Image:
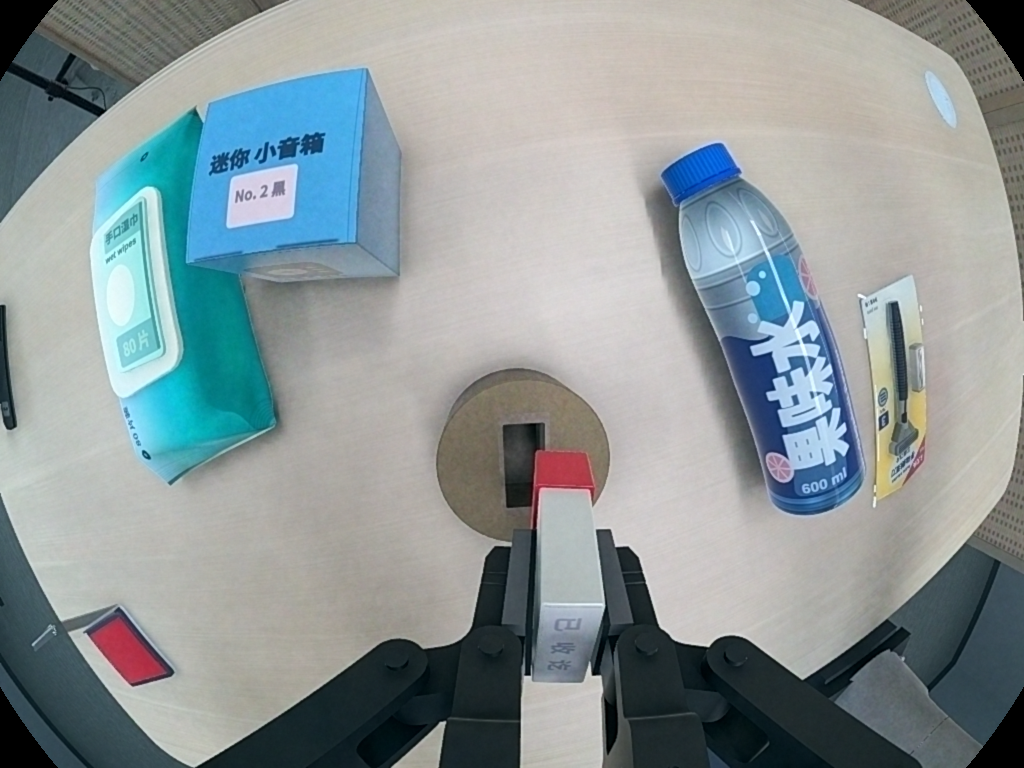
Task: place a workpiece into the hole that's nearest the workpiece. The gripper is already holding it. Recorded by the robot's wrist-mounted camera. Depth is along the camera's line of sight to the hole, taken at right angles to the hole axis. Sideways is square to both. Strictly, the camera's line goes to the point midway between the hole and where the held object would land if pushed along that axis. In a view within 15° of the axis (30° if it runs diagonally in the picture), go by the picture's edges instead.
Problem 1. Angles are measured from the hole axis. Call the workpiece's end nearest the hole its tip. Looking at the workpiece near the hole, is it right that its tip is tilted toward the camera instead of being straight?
Yes
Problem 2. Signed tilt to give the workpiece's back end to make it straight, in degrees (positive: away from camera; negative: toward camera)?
-6°
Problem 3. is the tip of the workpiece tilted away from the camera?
no
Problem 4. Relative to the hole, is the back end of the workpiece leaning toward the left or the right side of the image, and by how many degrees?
Toward the left side, 11 degrees
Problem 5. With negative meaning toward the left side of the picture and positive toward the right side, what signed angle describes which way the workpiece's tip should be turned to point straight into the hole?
-11°
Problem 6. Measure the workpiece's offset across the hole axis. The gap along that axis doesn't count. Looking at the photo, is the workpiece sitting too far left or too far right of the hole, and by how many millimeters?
Too far right, 7.4 mm
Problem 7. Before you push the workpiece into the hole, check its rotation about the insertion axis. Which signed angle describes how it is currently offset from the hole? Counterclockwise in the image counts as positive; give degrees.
-4°
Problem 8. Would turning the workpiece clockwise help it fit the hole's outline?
No.
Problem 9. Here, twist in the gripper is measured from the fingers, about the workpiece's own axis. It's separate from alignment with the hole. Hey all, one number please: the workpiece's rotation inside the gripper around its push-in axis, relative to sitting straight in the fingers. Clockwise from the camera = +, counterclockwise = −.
2°
